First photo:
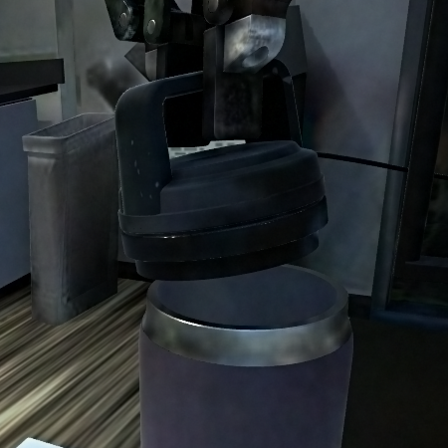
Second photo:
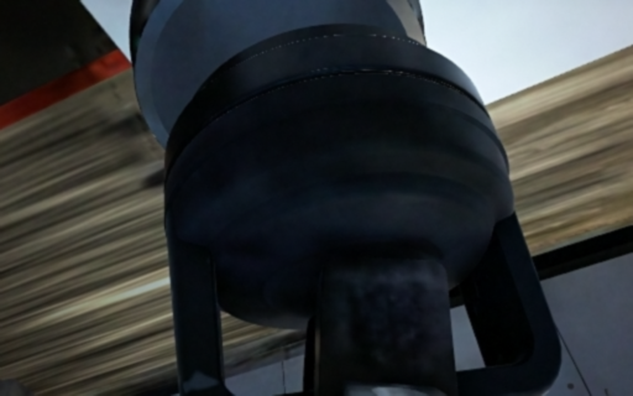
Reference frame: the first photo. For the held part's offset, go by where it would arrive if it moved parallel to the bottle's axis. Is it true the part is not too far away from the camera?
Yes

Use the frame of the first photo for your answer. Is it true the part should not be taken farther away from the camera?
No

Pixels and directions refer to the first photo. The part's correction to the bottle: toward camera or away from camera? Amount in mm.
Away from camera, 3.4 mm.

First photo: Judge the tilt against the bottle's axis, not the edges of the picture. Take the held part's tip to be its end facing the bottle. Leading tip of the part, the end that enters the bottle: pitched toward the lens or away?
Toward the lens

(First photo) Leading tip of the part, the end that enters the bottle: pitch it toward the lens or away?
Away

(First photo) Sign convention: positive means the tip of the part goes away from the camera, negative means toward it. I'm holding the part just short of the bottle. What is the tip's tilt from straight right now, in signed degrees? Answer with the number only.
-5

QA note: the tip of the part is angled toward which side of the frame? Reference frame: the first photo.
Right

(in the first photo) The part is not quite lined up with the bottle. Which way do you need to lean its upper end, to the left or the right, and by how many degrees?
To the right, 9°

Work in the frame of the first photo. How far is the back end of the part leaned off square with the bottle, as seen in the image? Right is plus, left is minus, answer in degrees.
-9°

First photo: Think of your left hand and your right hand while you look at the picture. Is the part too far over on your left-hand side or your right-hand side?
It's too far over on the left-hand side.

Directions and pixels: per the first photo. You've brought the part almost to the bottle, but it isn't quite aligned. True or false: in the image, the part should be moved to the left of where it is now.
False
